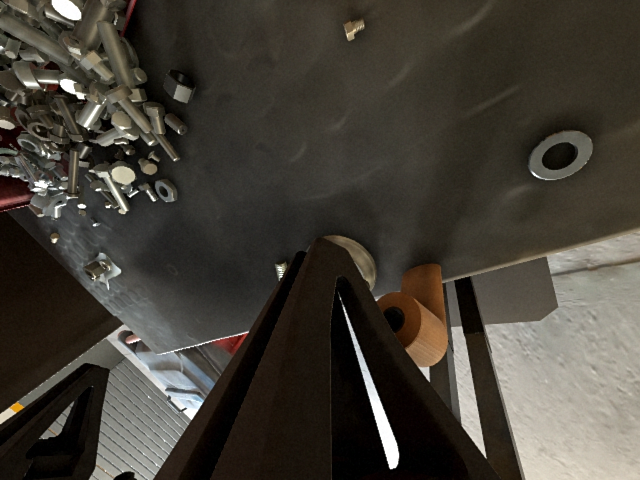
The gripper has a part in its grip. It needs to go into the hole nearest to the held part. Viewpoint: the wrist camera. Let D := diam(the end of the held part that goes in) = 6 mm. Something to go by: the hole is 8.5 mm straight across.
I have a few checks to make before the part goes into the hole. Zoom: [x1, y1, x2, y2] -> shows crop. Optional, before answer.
[320, 240, 430, 350]
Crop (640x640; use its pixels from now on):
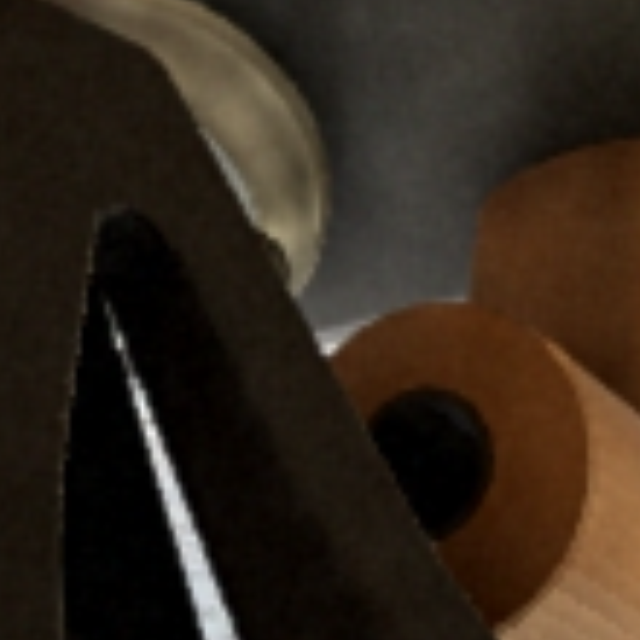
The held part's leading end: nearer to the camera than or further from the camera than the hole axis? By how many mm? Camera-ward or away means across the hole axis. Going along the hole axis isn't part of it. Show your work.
Leading end at (264, 283), hole at (419, 463)
Gap along the axis ≈ 8.9 mm
Pushed straight in, it lands at (337, 335)
Its miss has a component of 138.5 px further from the camera
Scale that way ≈ 12.29 px/mm
Offset = 138.5 / 12.29 = 11.3 mm
=> Further, 11.3 mm
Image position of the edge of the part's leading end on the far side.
(241, 268)
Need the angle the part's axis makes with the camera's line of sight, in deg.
51°
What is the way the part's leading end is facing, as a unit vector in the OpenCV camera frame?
[0.77, 0.50, 0.39]
